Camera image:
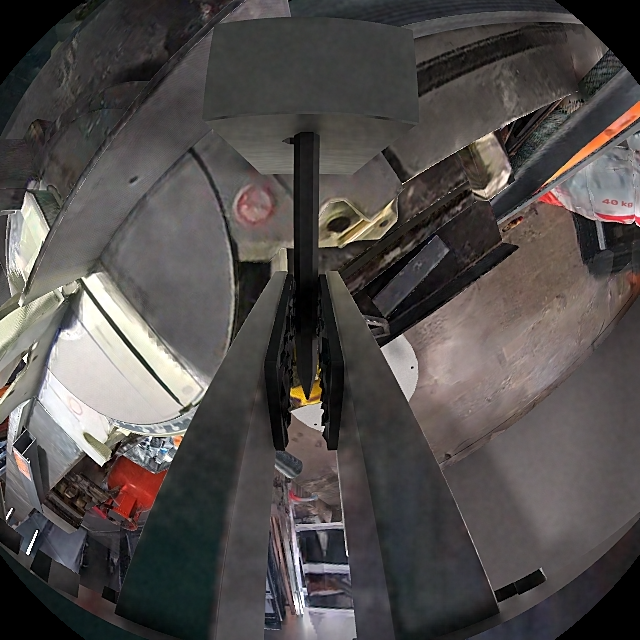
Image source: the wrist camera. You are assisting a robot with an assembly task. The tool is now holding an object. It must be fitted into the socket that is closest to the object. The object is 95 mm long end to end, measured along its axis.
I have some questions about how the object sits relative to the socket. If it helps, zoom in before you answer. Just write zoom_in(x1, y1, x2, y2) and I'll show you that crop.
zoom_in(240, 100, 370, 230)
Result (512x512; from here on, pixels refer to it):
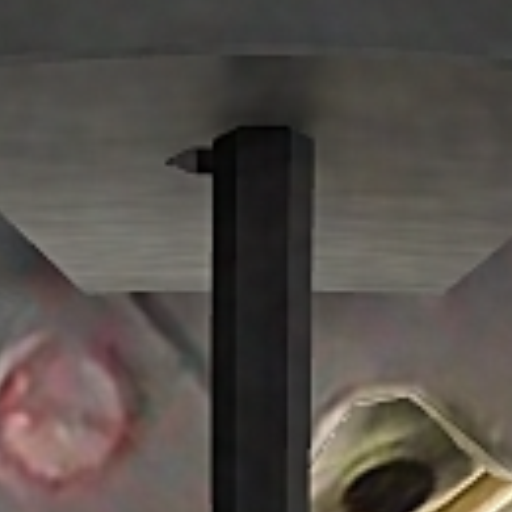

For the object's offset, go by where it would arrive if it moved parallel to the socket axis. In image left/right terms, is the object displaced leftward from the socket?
No

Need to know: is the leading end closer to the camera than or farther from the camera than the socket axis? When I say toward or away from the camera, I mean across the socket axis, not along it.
closer
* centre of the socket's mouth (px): [222, 161]
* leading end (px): [263, 135]
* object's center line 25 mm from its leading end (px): [260, 440]
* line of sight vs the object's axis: 74°
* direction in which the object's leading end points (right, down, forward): [0.01, -0.92, -0.39]
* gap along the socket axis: 0 mm
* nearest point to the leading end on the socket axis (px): [222, 164]
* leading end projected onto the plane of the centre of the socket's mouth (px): [263, 132]
